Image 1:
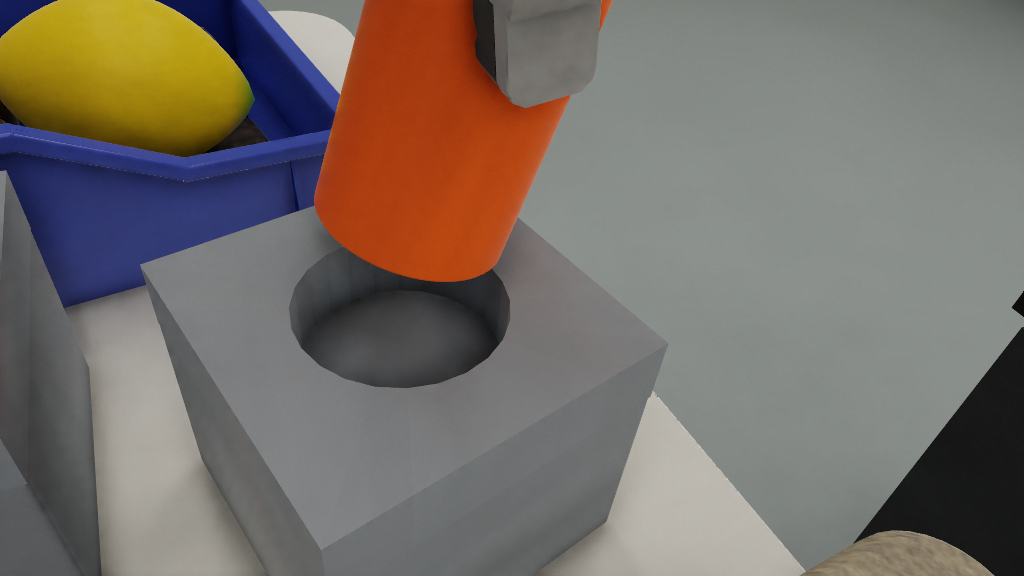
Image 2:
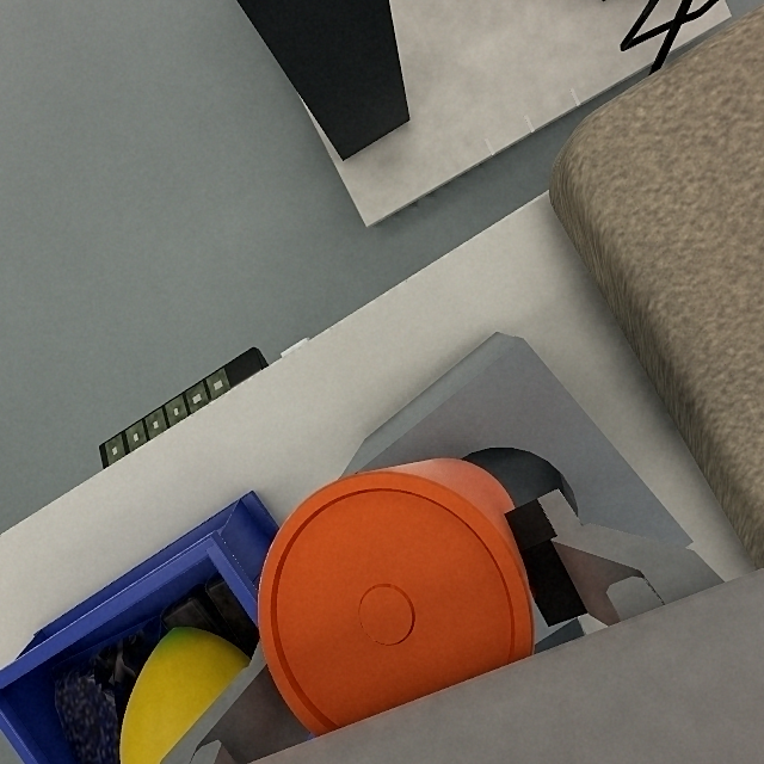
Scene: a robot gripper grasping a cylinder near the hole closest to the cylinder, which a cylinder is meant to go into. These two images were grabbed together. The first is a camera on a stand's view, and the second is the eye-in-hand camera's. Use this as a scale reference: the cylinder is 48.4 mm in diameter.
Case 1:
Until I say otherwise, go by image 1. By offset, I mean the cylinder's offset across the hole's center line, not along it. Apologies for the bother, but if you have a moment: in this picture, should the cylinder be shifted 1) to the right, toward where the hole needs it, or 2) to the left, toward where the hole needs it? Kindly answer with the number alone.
2
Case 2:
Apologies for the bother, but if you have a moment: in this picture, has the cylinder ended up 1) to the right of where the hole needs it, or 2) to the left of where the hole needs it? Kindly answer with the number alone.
1
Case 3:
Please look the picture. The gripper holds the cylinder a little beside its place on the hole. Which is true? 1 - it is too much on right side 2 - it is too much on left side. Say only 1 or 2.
1
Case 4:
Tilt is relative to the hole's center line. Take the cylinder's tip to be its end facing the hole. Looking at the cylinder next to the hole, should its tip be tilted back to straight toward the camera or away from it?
Its tip should be tilted back away from the camera.
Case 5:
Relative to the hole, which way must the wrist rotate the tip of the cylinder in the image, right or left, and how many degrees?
Right, 16 degrees
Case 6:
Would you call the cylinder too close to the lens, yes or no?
No
